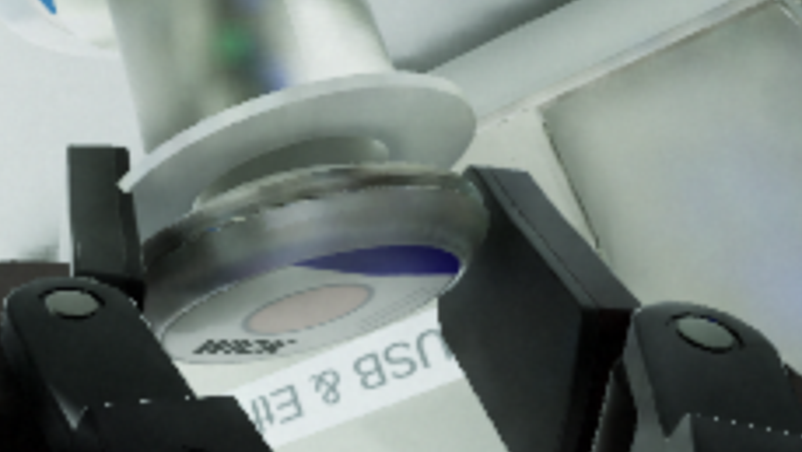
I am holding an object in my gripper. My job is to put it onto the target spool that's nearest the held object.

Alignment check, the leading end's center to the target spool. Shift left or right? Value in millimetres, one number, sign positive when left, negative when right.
-2.4
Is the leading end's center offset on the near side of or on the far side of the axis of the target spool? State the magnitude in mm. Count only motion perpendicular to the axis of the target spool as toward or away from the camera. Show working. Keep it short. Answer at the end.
Leading end at (279, 217), target spool at (291, 188)
Gap along the axis ≈ 0.8 mm
Pushed straight on, it lands at (277, 211)
Its miss has a component of 18.4 px to the far side
Scale that way ≈ 3.11 px/mm
Offset = 18.4 / 3.11 = 5.9 mm
So: far side, 5.9 mm
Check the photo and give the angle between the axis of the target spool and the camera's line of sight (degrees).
69°
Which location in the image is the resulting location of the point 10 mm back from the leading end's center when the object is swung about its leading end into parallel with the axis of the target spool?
(304, 298)
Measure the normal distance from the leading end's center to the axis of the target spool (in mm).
6.4 mm
